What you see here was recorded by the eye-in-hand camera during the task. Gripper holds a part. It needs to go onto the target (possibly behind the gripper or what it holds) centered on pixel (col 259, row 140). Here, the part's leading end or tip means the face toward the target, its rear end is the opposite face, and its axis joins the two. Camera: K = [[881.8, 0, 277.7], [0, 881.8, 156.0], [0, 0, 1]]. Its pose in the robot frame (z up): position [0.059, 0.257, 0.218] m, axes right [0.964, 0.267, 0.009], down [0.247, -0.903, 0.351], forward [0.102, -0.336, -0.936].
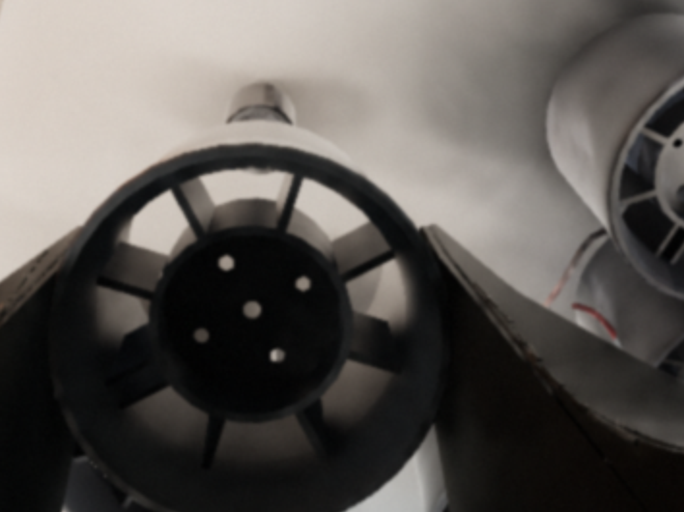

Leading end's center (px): (256, 253)
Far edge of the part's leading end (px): (251, 381)
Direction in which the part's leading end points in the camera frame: [-0.01, -0.15, 0.99]
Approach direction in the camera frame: [-0.01, -0.35, 0.94]
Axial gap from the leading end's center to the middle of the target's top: 42.9 mm
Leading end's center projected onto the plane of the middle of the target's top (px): (258, 172)
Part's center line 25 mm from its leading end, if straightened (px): (254, 321)

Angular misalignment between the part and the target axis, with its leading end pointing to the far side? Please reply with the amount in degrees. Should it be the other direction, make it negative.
12

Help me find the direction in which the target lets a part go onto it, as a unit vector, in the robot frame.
[0.00, 0.00, -1.00]

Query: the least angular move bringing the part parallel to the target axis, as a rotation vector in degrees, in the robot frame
[12, 3, 0]

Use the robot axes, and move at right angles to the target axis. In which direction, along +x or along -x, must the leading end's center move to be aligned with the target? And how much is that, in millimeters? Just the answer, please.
2.0 mm -x

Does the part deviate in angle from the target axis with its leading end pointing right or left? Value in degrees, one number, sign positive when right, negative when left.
1

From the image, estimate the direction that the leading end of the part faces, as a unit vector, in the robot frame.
[0.06, -0.20, -0.98]

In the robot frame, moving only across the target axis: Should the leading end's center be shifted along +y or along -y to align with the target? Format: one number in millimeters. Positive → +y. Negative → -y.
7.8

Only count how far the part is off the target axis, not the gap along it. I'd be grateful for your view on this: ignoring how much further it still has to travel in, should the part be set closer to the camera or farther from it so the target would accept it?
closer

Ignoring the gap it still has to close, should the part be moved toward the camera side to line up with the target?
Yes
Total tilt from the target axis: 12 degrees
